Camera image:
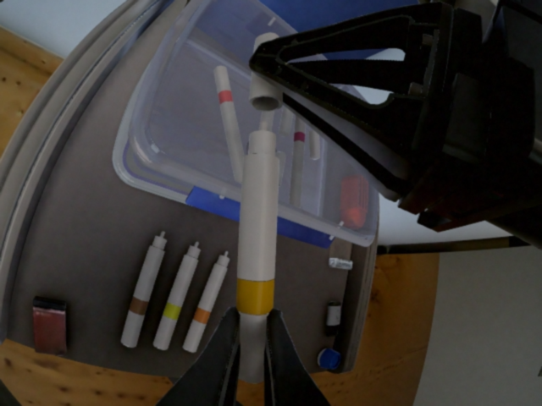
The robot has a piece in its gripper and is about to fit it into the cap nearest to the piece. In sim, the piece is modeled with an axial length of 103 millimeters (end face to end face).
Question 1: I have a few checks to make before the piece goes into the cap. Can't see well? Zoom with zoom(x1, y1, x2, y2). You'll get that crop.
zoom(180, 60, 340, 220)
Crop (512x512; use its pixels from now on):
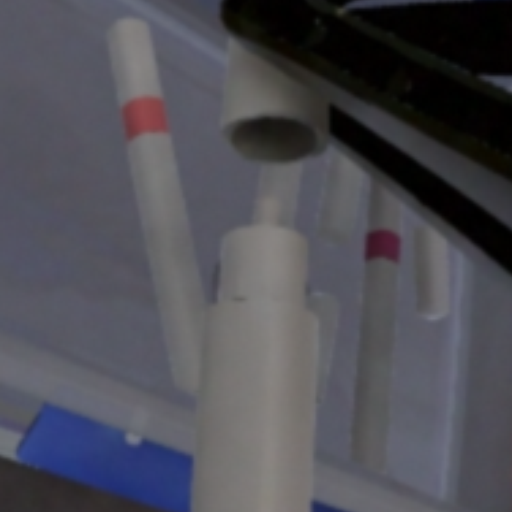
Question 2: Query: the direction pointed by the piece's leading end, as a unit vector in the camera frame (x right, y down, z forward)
[0.04, -0.99, 0.12]
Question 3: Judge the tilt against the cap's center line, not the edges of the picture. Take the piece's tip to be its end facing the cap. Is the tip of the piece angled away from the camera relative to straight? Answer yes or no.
no
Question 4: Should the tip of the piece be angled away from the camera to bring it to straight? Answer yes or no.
yes
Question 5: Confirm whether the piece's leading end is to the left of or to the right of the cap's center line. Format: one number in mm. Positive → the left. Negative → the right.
0.4
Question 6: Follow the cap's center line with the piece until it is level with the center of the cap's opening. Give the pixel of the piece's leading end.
[270, 141]
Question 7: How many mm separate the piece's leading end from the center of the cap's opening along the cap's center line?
8.0 mm
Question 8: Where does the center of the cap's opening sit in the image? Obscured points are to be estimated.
[274, 140]
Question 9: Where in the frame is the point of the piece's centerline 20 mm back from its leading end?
[259, 350]
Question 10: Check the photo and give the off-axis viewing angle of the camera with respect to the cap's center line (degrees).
58
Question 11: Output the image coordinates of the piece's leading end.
[267, 195]
